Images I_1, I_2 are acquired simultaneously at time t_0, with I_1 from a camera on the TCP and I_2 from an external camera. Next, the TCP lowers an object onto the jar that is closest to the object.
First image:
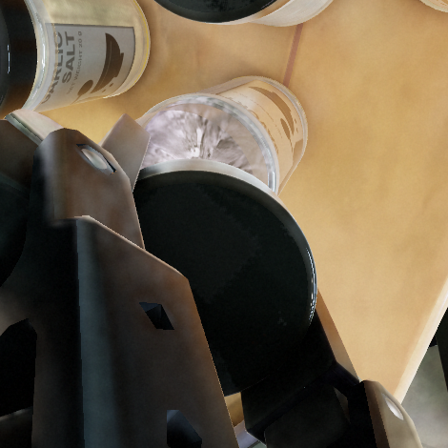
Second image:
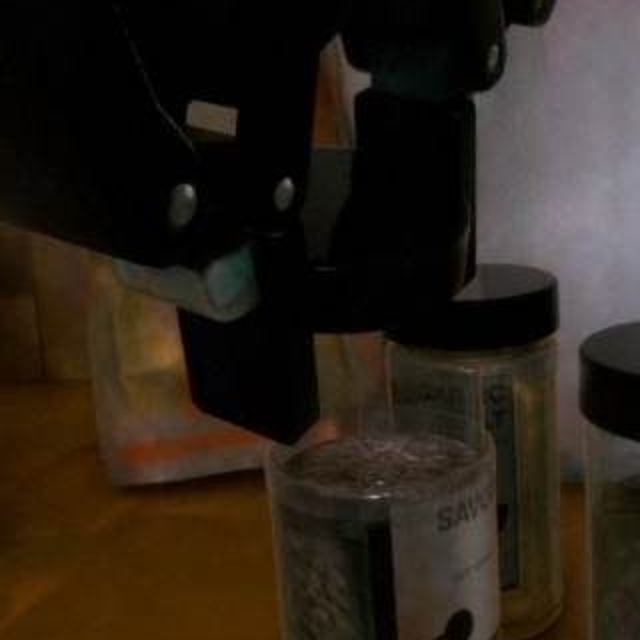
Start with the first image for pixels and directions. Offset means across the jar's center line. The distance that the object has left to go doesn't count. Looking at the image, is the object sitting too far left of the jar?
No
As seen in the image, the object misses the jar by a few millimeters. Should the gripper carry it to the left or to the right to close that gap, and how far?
To the left, 12.0 mm
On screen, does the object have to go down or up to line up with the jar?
Up
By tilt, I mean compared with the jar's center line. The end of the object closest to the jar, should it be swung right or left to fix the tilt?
It should be swung right.
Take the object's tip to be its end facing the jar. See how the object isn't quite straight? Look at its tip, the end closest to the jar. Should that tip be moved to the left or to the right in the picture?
Right
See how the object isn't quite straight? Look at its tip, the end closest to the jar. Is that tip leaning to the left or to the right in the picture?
Left
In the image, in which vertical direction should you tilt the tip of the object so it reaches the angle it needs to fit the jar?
Up
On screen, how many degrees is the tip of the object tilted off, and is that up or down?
3°, down
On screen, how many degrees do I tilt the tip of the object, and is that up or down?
3°, up
